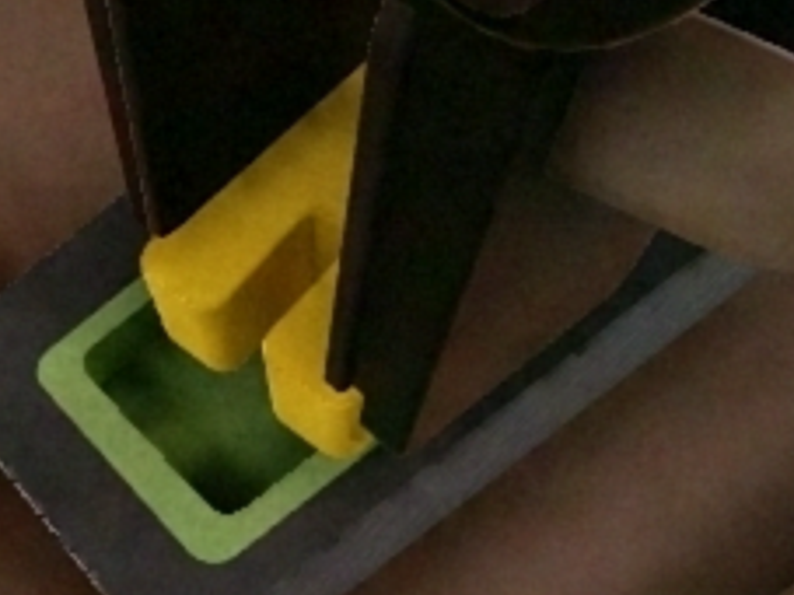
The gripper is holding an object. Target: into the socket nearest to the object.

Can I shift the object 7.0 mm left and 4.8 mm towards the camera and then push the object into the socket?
No. Swing the object's tail end 4° right and 4° away from the camera, pivoting on its lower end. Twist it 6° clockwise, as seen from its tail end. Then make that move, and guide it straight in.
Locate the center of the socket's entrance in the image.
(280, 328)
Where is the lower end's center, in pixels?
(371, 263)
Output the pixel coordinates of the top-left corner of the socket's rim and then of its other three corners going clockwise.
(73, 360), (330, 154), (520, 291), (224, 523)
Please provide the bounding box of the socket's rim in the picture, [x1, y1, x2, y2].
[73, 154, 520, 523]
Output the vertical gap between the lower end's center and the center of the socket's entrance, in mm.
3.6
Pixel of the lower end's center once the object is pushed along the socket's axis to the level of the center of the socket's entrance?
(366, 286)
